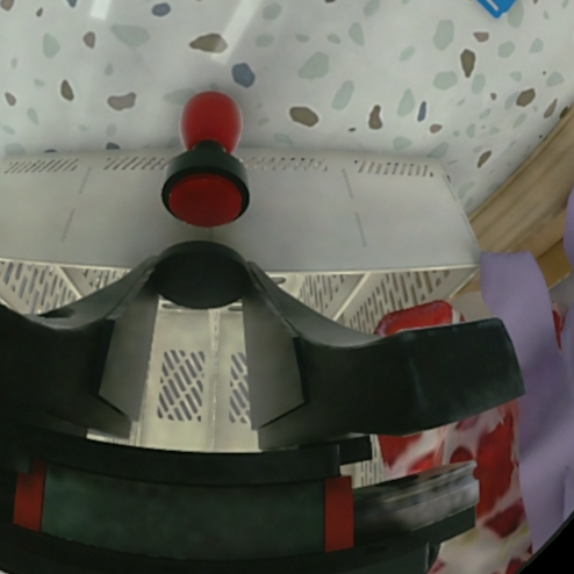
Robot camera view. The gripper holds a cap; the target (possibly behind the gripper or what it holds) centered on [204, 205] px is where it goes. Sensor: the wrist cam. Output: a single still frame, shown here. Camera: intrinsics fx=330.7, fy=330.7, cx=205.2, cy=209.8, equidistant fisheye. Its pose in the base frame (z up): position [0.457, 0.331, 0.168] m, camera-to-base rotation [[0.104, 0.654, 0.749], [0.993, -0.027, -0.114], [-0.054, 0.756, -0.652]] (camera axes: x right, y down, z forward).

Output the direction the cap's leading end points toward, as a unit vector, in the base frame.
[0.13, -0.03, -0.99]
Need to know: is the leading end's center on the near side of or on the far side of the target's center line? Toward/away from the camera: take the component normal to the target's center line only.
Far side
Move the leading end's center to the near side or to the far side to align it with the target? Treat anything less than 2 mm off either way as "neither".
Near side
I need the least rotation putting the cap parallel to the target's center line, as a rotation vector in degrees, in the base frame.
[2, 7, 0]
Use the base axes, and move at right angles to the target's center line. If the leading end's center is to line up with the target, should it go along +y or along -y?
+y
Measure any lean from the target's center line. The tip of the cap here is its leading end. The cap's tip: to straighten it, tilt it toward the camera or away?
Toward, by 7.5°.
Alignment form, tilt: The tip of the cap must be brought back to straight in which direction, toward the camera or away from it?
The tip must be brought back 7.5° toward the camera.
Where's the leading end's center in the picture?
[201, 272]
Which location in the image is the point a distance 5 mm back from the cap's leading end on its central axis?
[200, 281]
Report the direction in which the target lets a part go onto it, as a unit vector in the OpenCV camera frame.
[0.05, -0.76, 0.65]
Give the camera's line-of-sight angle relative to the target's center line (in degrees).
48.5 degrees
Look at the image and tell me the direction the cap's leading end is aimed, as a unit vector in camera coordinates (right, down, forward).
[0.04, -0.67, 0.75]
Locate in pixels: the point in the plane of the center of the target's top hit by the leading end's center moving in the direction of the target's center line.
[204, 226]
